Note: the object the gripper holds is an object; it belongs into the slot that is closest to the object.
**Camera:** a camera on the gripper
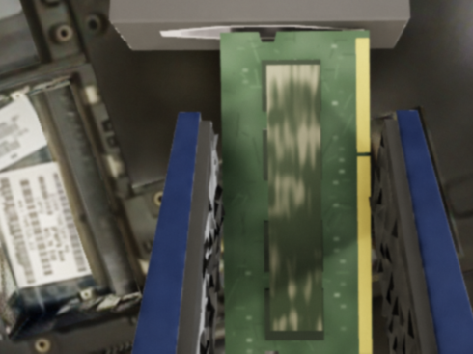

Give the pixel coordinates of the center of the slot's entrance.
[261, 32]
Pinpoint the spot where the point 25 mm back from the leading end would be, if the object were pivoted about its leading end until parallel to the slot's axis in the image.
[295, 159]
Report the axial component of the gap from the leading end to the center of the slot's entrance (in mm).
1.1
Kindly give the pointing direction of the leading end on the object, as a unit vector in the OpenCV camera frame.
[-0.01, -1.00, -0.03]
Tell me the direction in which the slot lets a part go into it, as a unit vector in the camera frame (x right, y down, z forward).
[0.00, -0.97, 0.25]
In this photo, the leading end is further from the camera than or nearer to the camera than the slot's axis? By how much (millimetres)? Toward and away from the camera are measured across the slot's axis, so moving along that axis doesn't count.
3.5 mm nearer
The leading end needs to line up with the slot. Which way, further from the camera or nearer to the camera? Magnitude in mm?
3.5 mm further
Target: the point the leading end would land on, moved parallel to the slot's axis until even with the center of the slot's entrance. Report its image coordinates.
[294, 26]
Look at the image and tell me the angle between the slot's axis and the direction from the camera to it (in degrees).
72
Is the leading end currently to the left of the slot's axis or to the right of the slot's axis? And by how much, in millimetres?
6.5 mm right
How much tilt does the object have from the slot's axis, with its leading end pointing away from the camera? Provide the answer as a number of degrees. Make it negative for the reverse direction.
-16
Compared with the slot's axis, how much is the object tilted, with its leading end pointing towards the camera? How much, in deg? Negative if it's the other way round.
16
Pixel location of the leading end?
[294, 31]
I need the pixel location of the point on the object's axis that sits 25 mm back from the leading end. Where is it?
[296, 158]
